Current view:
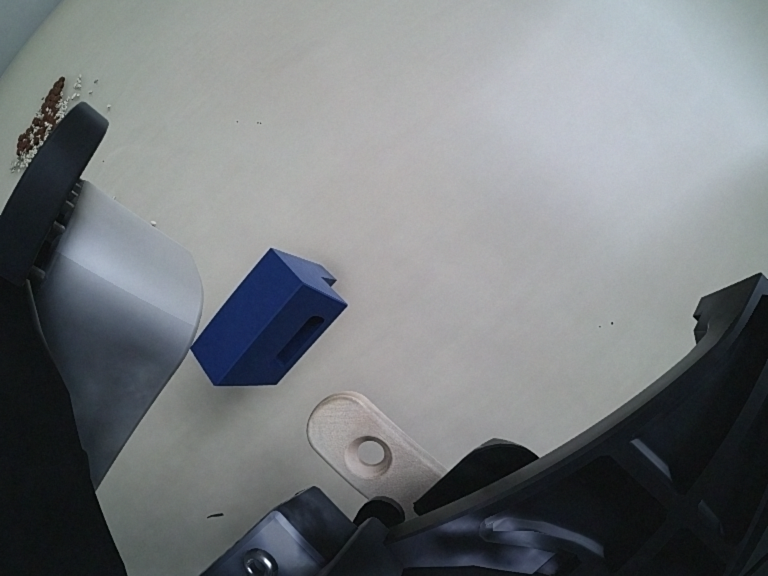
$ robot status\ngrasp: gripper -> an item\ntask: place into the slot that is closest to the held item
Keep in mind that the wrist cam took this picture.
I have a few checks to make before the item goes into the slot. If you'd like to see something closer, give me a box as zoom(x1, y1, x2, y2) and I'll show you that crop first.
zoom(180, 280, 430, 530)
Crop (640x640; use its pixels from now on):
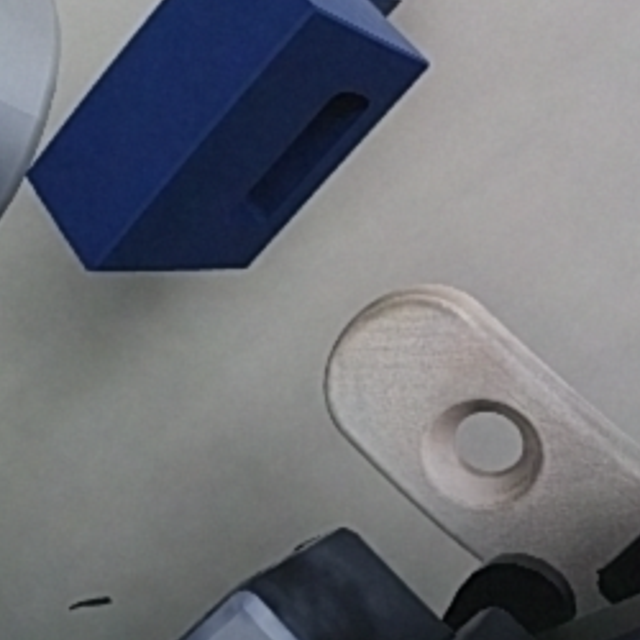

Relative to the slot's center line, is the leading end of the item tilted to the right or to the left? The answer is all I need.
Left

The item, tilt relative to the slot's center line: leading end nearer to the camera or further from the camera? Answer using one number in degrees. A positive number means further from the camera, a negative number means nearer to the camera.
-9

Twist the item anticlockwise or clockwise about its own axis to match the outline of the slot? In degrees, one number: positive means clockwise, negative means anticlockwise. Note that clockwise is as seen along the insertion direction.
-1
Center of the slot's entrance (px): (297, 162)
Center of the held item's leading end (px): (356, 315)
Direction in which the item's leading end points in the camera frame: [-0.72, -0.67, 0.17]
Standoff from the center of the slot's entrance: 20.9 mm
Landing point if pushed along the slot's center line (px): (257, 199)
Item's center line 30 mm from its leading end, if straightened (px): (519, 490)
